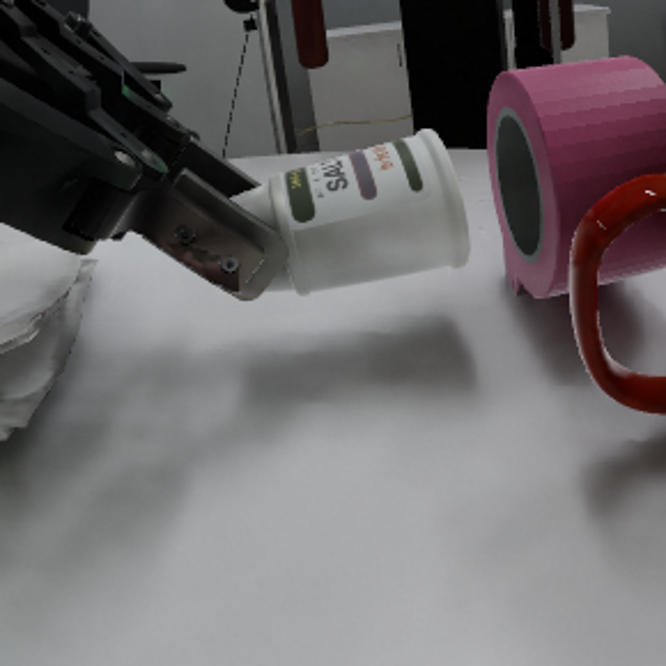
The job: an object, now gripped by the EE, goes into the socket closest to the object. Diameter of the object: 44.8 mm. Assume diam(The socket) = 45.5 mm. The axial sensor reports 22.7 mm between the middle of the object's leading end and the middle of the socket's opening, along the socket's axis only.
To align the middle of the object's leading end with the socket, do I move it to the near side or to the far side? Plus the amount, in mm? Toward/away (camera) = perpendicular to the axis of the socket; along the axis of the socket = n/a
Hard to tell from this view: probably between 4.0 mm to the near side and 8.0 mm to the far side. I'd look again from closer, or from another side.
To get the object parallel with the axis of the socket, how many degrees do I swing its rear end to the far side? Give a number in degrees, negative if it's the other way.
2.5
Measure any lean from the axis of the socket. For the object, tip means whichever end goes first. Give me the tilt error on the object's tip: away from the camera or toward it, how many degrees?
Away from the camera, 2.5°
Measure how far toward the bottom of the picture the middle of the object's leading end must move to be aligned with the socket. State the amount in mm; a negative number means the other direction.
0.0
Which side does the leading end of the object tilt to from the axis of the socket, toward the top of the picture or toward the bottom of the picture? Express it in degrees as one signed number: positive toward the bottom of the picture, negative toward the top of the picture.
-5.9
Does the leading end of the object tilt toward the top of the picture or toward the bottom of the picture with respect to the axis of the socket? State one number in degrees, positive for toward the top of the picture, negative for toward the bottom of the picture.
5.9
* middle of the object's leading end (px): [447, 197]
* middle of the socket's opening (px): [516, 186]
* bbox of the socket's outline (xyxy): [496, 115, 540, 256]
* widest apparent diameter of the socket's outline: 142 px
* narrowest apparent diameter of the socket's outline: 38 px
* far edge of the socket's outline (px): [500, 188]
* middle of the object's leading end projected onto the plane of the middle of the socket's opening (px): [517, 185]
